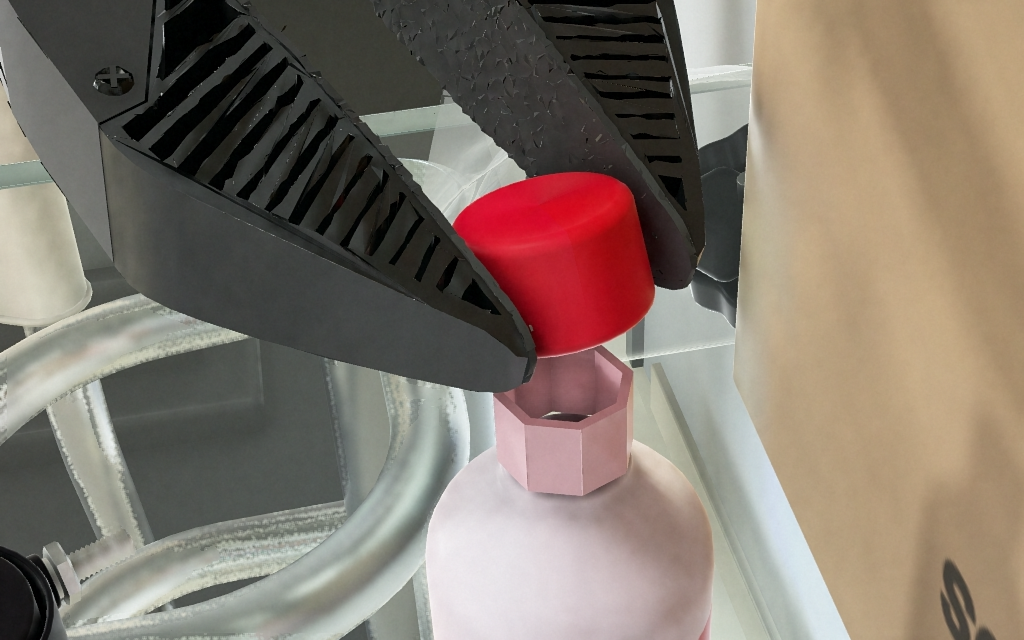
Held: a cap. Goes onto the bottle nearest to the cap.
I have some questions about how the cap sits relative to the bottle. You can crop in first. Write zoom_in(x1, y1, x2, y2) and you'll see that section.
zoom_in(360, 150, 760, 550)
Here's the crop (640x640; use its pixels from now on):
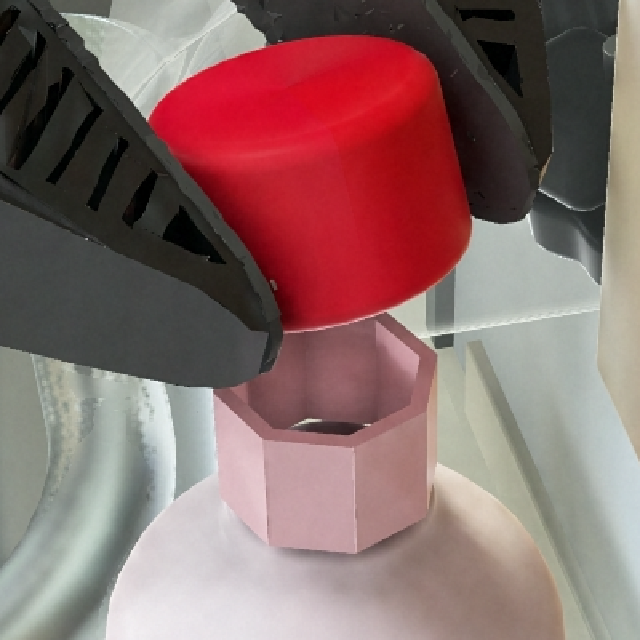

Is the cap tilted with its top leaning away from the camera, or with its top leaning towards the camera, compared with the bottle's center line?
Away

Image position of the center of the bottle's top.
(327, 372)

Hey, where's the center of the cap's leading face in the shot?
(327, 266)

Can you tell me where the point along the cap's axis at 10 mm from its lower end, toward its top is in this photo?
(301, 153)

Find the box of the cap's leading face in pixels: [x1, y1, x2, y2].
[181, 199, 475, 340]

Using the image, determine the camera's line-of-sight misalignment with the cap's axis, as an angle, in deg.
65

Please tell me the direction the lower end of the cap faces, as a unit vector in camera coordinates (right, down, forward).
[0.22, 0.88, 0.42]

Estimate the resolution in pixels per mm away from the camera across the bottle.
7.9

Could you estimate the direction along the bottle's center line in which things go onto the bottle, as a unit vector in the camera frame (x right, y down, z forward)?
[0.05, 0.79, 0.62]

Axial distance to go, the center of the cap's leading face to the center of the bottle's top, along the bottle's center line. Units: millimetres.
11.2 mm

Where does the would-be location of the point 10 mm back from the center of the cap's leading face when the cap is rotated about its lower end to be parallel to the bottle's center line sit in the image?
(323, 164)

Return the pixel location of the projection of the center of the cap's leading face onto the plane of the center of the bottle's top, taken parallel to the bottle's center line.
(331, 373)

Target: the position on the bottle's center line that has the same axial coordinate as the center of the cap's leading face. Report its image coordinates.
(323, 265)
